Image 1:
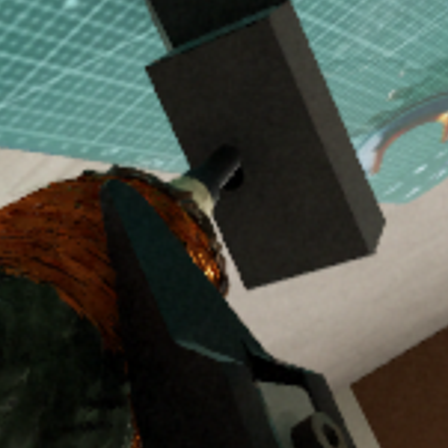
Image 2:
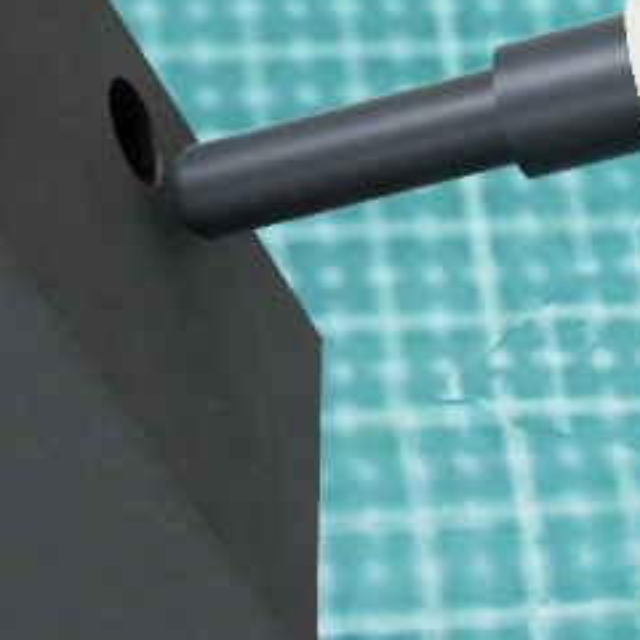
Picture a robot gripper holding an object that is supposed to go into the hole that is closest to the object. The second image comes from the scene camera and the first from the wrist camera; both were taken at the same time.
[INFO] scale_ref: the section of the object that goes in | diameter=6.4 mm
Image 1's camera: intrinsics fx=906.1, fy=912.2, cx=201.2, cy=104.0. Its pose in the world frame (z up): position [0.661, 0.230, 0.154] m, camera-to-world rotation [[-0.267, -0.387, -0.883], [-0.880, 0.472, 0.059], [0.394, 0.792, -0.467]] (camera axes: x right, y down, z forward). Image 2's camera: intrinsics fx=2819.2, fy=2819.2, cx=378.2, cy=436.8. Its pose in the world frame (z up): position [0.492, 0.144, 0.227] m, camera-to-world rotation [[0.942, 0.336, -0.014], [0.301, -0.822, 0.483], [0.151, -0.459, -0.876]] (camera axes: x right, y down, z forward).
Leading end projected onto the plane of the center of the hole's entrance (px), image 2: [163, 204]
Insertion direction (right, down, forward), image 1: [0.32, -0.28, 0.91]
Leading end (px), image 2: [186, 196]
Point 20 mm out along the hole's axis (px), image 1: [200, 207]
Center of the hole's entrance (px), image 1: [228, 174]
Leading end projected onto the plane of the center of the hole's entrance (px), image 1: [230, 154]
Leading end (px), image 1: [228, 156]
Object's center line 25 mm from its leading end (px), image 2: [545, 104]

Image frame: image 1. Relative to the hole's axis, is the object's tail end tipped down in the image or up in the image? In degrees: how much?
Up, 3 degrees

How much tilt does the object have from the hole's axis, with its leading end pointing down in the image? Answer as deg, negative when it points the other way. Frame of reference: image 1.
3

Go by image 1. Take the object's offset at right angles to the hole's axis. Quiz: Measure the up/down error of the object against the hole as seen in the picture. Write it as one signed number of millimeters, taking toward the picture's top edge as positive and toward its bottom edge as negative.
+5.1 mm
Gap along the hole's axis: 1.7 mm
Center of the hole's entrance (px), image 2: [135, 132]

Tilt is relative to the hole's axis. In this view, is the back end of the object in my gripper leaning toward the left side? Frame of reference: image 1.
No

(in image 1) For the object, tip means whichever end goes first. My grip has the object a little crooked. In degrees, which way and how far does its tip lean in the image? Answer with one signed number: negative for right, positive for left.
2°
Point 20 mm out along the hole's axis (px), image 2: [415, 37]
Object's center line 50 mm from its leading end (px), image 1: [155, 236]

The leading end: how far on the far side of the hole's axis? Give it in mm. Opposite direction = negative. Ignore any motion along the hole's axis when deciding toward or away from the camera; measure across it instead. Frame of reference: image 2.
0.5
